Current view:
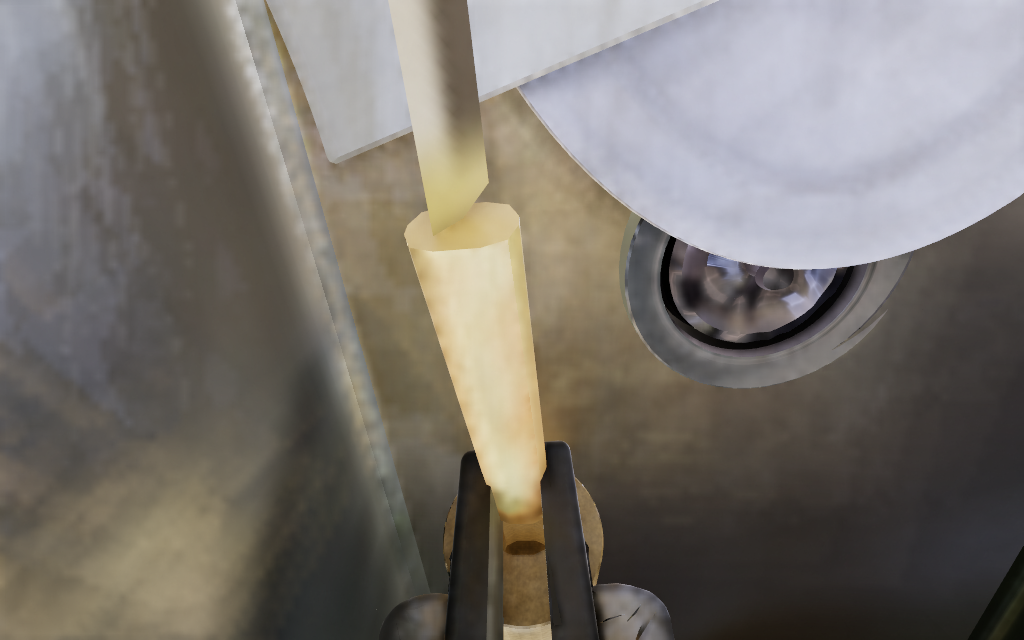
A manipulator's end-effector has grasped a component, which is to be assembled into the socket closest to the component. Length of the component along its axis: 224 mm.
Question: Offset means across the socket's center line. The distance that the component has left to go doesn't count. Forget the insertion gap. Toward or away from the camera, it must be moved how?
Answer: Away from the camera
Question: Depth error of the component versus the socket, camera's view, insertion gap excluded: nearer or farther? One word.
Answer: nearer
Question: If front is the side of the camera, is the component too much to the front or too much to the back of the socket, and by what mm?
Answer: Too much to the front, 3.4 mm.
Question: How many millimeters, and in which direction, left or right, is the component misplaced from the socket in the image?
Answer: 1.0 mm, right
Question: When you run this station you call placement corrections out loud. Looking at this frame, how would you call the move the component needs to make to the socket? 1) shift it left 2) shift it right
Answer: 1
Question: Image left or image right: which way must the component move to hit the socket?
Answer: Image left
